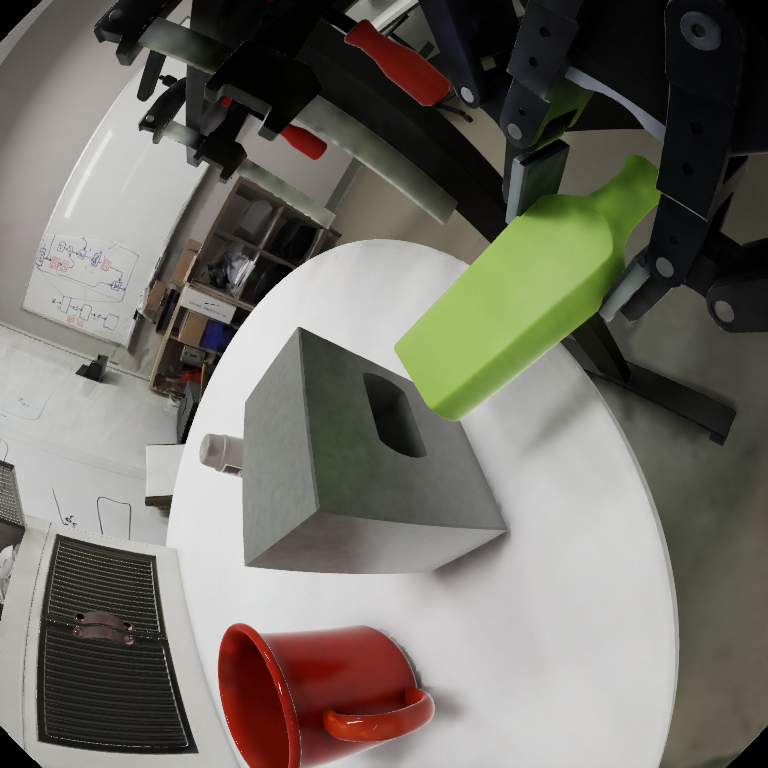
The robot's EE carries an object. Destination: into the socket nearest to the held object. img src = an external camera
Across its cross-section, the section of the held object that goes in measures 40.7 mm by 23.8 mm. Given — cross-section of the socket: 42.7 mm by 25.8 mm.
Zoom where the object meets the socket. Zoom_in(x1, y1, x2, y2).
zoom_in(260, 80, 730, 550)
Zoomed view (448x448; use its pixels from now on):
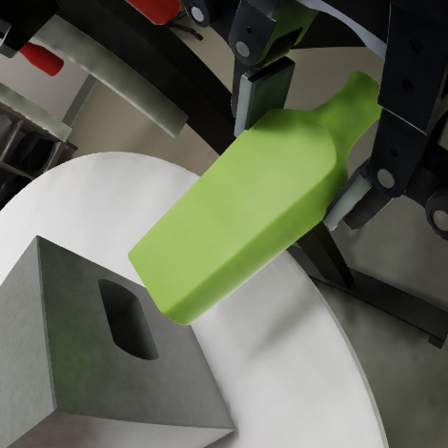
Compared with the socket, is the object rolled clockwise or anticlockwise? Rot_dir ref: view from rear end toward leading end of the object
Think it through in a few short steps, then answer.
Across its leading end, its midline runs from (138, 255) to (181, 326)
Matched to the socket, that would run from (144, 259) to (175, 324)
So it's rolled about 14° anticlockwise
Answer: anticlockwise
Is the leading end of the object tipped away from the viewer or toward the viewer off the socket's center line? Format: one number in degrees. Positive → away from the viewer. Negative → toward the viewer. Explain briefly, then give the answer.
If it were straight, the object would be seen about 69° from end-on
It's seen about 72° from end-on
Its rear end leans 72 - 69 = 3° away from the viewer, so its leading end points toward the viewer
Answer: -3
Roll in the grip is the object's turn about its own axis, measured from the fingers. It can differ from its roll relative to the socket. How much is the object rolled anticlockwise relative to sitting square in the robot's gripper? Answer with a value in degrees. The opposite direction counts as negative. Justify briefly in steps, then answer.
Across its leading end, its midline runs from (138, 255) to (181, 326)
Square in the fingers, that would run from (131, 253) to (187, 326)
So it's rolled about 17° clockwise
Answer: -17
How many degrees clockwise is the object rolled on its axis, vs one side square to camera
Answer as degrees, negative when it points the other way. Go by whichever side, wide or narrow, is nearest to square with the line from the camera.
30
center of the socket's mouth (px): (127, 317)
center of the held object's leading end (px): (158, 288)
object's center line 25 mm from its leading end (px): (205, 247)
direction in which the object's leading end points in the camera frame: [-0.67, 0.63, 0.39]
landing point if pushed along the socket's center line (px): (127, 318)
